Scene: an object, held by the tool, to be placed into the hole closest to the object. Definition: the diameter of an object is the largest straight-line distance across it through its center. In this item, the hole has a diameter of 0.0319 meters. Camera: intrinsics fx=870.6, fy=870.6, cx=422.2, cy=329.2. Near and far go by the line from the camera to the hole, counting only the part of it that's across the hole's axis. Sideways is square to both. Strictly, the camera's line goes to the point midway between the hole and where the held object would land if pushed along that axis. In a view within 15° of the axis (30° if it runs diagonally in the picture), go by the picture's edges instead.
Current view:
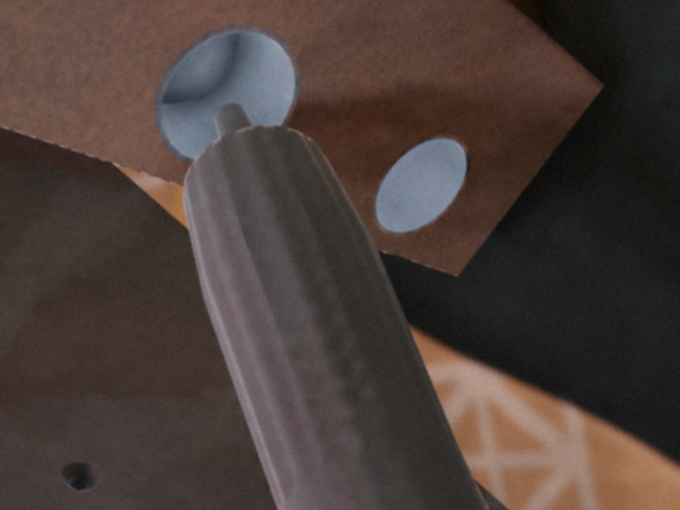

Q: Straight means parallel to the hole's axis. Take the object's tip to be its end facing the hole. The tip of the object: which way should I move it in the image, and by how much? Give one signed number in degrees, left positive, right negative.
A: 14.1°
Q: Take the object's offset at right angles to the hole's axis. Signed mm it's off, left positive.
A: 2.3 mm
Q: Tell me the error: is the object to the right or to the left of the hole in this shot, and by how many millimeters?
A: To the left, 2.3 millimeters
